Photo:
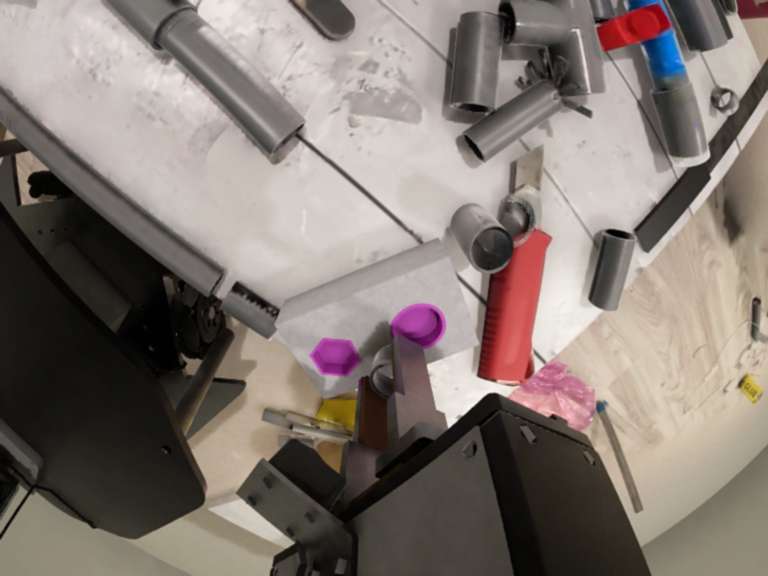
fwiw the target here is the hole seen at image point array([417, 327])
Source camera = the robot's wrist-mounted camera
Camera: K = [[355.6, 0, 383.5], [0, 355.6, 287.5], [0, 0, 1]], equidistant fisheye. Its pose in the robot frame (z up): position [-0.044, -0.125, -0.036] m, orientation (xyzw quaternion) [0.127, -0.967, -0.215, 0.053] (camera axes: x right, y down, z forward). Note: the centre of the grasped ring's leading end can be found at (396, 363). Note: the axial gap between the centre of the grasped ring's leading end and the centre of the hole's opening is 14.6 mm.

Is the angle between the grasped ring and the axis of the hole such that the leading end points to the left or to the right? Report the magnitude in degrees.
11° right

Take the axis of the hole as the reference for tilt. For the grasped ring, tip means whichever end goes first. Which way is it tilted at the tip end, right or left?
right

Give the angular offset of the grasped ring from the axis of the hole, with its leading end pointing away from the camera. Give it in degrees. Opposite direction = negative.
6

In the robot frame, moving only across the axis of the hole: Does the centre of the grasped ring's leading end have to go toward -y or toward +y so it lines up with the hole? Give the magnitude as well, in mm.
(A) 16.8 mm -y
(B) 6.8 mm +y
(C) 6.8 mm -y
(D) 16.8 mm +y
A

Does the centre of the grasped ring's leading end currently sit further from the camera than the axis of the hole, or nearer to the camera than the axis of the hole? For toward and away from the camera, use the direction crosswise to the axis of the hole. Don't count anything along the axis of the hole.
further

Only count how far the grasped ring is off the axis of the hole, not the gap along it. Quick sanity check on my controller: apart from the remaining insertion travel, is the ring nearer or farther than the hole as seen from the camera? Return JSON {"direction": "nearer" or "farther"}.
{"direction": "farther"}

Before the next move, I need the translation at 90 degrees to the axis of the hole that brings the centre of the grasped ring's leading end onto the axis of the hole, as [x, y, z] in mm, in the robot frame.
[-8.8, -16.8, 0.0]

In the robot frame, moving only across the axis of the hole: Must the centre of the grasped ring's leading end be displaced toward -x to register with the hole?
yes

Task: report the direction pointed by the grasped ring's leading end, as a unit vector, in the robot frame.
[-0.22, 0.00, -0.98]
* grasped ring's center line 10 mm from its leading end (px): (394, 373)
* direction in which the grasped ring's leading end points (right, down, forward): [0.16, -0.37, 0.91]
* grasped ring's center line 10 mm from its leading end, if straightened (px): (398, 374)
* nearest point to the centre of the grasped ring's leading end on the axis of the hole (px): (421, 341)
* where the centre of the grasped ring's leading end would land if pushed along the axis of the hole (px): (394, 348)
